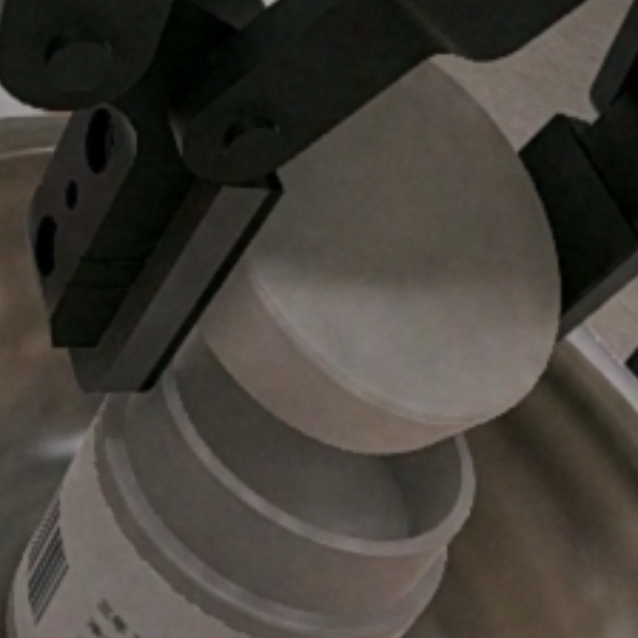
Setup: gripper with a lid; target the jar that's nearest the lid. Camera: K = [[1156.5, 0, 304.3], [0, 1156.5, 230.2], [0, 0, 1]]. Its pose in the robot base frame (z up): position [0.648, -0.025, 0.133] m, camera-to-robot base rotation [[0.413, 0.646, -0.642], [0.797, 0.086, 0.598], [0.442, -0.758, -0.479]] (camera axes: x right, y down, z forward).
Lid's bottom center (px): (342, 251)
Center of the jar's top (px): (322, 409)
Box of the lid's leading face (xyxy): [161, 71, 495, 454]
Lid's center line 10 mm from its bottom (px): (394, 218)
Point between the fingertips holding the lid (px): (291, 323)
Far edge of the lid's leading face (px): (430, 154)
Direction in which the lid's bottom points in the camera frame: [-0.57, 0.41, 0.71]
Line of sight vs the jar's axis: 54 degrees
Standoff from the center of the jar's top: 14.9 mm
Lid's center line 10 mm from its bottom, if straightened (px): (381, 188)
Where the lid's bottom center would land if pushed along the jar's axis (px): (290, 338)
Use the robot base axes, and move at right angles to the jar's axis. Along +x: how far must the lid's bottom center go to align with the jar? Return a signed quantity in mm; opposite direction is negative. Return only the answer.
+12.3
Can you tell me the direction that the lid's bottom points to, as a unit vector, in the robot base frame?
[-0.43, 0.00, -0.90]
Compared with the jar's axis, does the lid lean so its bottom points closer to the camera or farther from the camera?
Farther
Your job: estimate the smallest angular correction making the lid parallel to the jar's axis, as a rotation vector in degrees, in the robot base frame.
[0, -25, 0]
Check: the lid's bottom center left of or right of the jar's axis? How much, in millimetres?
Left, 8.2 mm
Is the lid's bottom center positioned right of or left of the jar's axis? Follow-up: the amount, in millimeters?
Left, 8.2 mm
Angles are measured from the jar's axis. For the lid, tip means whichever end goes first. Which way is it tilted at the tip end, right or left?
left
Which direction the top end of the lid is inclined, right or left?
It is inclined to the right.
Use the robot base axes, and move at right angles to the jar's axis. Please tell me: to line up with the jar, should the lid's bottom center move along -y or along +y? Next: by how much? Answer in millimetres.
-y, 1.2 mm
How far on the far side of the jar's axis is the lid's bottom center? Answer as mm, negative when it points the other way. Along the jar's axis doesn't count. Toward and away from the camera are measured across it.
+9.2
